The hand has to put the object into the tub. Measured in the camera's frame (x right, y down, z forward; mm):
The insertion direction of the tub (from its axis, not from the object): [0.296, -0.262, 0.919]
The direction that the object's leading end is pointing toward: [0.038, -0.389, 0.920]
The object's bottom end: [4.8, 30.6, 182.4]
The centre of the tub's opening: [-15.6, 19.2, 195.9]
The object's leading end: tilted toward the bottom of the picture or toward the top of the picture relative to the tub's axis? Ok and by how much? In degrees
Up, 7°
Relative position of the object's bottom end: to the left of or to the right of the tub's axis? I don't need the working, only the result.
Right
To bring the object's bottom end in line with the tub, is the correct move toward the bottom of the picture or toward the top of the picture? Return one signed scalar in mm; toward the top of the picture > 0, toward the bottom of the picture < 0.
7.3
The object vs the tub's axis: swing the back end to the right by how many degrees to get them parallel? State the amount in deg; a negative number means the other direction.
-15
